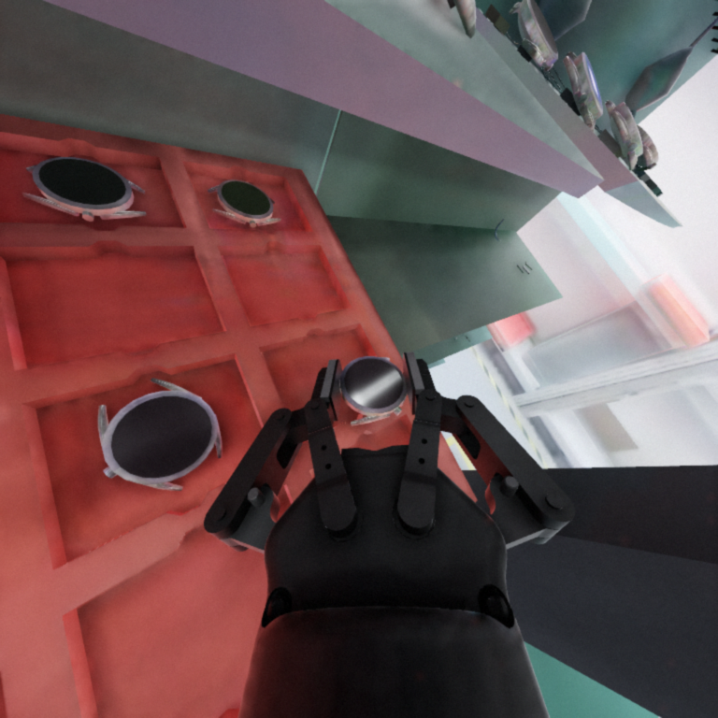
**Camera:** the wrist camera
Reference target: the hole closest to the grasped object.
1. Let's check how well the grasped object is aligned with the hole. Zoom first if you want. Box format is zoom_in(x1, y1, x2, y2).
zoom_in(190, 260, 490, 560)
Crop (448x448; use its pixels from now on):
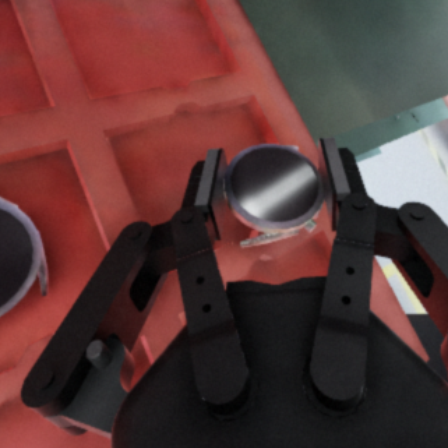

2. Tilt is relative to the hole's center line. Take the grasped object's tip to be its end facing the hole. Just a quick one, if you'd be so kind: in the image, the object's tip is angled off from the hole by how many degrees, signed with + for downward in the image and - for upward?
+13°

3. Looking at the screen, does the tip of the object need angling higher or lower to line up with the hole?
Higher

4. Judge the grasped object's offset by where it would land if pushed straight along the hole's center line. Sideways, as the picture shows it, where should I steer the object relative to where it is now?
Further left

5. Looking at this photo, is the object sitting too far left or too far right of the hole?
It's sitting too far right.

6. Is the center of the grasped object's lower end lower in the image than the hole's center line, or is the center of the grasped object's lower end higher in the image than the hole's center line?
lower

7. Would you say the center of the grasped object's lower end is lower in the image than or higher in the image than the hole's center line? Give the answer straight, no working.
lower

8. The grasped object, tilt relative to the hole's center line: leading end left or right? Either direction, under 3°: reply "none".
right

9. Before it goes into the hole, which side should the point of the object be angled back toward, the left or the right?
It should be angled back toward the left.
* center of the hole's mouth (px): (216, 170)
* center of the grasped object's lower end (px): (271, 193)
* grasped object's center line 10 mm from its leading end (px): (274, 182)
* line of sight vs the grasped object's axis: 32°
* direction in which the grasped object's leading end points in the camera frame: [-0.10, 0.62, 0.78]
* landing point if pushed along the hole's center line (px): (251, 205)
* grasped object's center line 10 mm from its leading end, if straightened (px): (282, 187)
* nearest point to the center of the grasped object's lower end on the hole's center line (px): (232, 154)
